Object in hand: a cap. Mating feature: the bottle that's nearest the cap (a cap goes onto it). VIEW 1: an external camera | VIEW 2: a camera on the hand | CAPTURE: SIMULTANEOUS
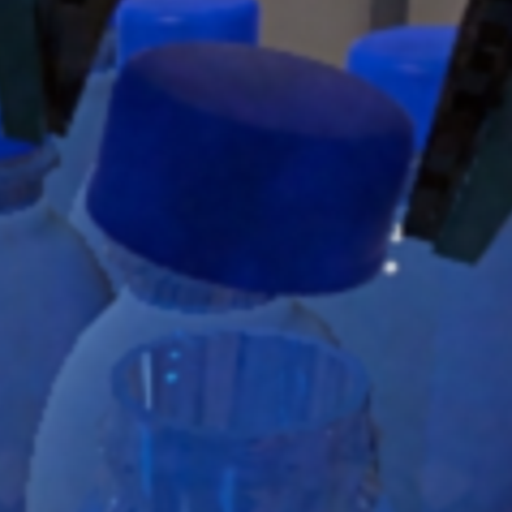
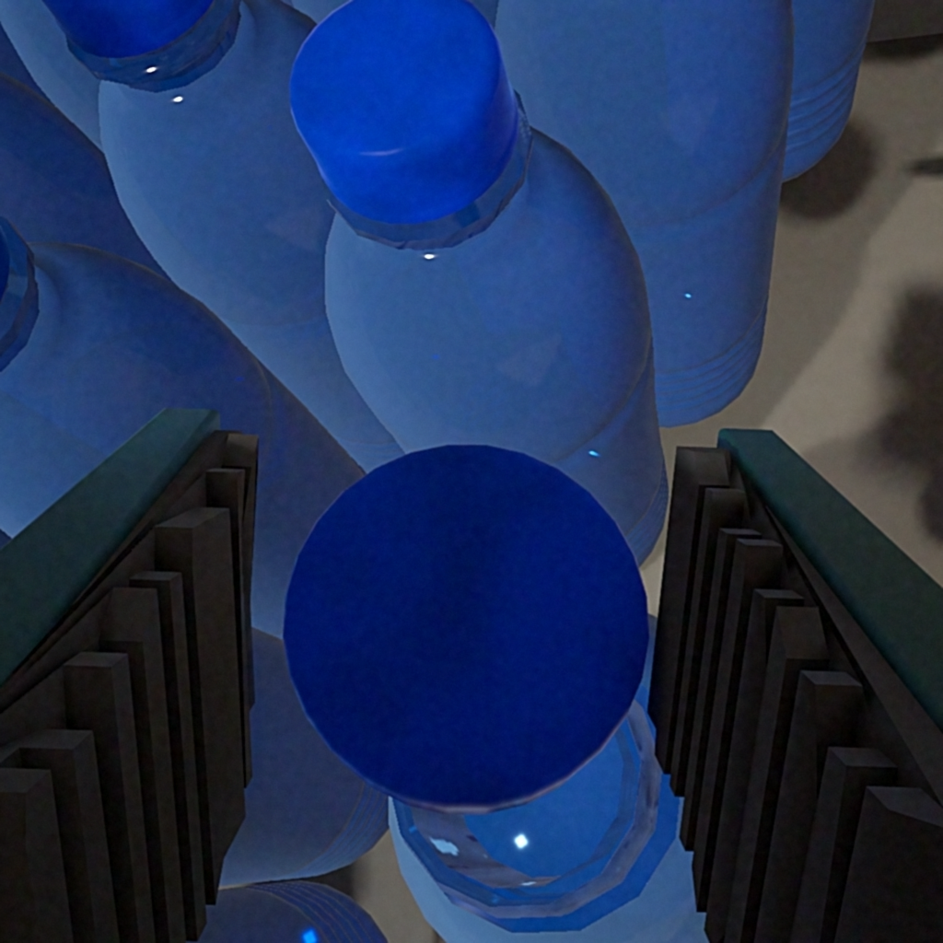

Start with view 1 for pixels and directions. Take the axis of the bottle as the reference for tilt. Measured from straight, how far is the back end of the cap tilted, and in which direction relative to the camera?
2°, toward the camera
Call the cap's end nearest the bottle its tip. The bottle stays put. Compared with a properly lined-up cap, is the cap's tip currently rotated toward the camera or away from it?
The tip is rotated 2° away from the camera.
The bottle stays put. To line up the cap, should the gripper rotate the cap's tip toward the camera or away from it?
Rotate the tip 2° toward the camera.
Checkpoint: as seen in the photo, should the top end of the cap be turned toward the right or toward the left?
left
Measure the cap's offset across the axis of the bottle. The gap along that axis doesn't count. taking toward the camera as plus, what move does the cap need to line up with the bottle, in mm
+10.4 mm
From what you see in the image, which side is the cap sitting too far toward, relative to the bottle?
The left
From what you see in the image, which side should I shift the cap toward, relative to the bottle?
The right
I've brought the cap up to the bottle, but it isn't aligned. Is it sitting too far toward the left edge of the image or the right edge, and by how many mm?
The left edge, 0.8 mm
